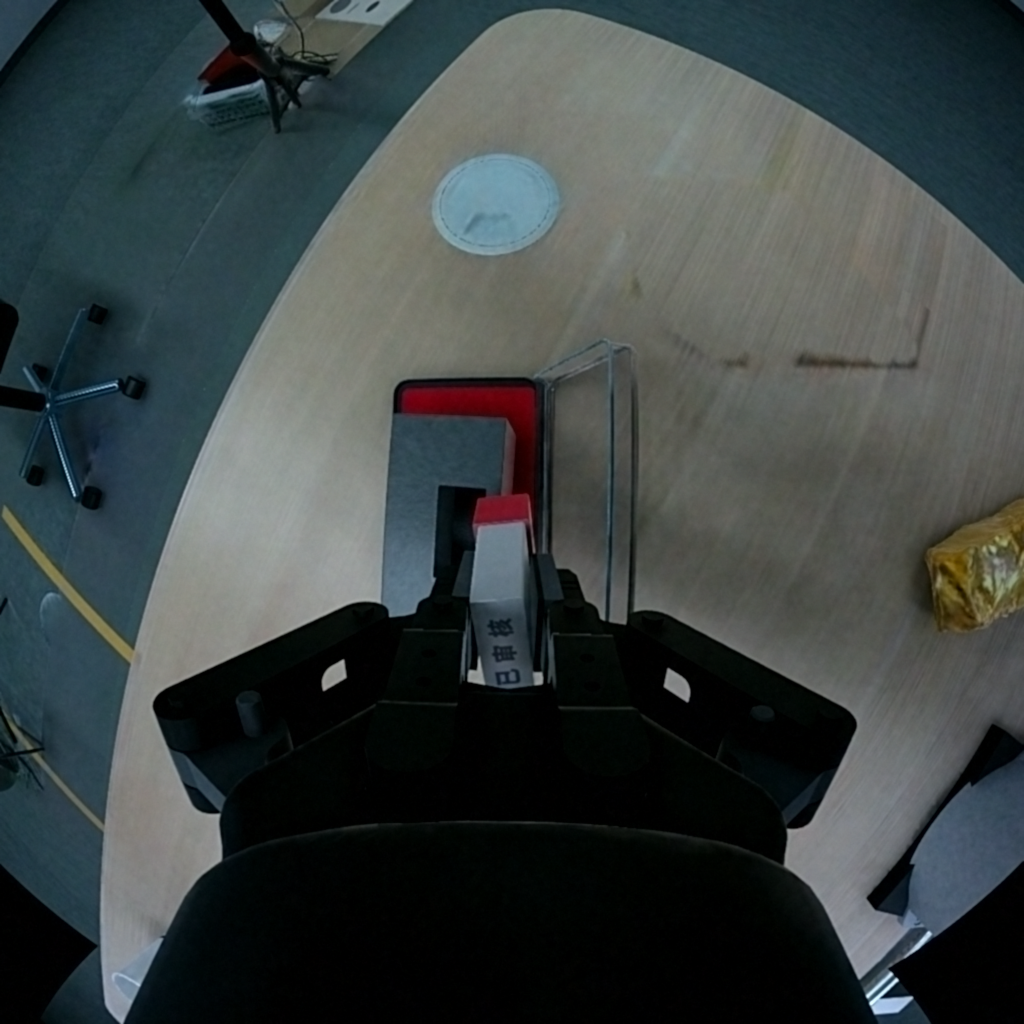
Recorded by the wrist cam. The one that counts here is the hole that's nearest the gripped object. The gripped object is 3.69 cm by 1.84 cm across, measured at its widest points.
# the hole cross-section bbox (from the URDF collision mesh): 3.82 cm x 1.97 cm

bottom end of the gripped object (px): [508, 541]
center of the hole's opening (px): [459, 533]
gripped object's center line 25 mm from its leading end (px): [507, 576]
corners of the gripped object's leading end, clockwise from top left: [477, 498], [528, 492], [538, 581], [490, 585]
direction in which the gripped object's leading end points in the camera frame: [0.01, -0.40, 0.91]
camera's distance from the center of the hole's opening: 20.8 cm
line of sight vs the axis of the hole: 10.9 deg
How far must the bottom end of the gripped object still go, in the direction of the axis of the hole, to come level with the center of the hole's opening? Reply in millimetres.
Hard to tell from nearly end-on: probably 10 to 31 mm. A side view would settle it.
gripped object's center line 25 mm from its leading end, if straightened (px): [502, 547]
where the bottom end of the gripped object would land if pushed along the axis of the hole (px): [512, 538]
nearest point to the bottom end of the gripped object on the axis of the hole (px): [451, 536]
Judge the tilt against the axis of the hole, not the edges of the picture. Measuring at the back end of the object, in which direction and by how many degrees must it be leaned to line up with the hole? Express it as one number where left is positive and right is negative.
+3.3°
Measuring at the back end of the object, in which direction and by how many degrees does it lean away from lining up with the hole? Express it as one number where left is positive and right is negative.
-3.3°
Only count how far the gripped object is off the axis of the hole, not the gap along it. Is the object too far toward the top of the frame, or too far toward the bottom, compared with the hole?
Too far toward the bottom
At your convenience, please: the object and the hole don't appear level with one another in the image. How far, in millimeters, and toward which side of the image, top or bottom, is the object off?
Toward the bottom, 2 mm
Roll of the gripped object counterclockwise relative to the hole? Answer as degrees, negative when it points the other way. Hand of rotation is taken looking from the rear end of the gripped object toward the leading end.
9.4
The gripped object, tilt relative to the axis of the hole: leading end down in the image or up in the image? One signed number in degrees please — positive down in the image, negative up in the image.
-22.5
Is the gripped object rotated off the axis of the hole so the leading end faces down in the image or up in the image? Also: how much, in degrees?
up, 22.5 deg
